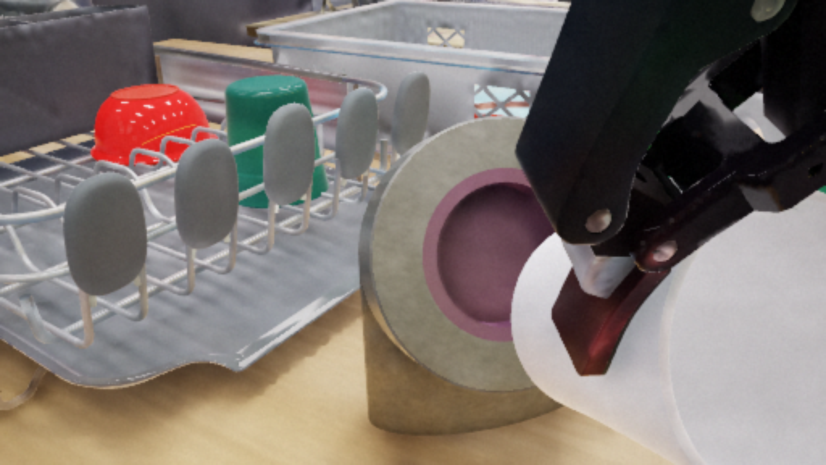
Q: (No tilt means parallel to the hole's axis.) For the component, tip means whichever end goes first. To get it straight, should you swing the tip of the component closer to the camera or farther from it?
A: farther
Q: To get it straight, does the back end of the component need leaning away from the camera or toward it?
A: Toward the camera
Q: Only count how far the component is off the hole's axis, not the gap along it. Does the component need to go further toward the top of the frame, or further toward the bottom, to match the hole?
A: Further toward the top
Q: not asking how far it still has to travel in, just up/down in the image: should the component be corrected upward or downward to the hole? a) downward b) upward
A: b
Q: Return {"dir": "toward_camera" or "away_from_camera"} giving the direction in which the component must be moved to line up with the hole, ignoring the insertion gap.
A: {"dir": "toward_camera"}
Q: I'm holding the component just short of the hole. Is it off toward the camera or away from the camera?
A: It's off away from the camera.
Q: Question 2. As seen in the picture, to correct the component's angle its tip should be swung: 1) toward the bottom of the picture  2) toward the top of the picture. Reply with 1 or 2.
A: 2
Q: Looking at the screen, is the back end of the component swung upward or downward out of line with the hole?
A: upward
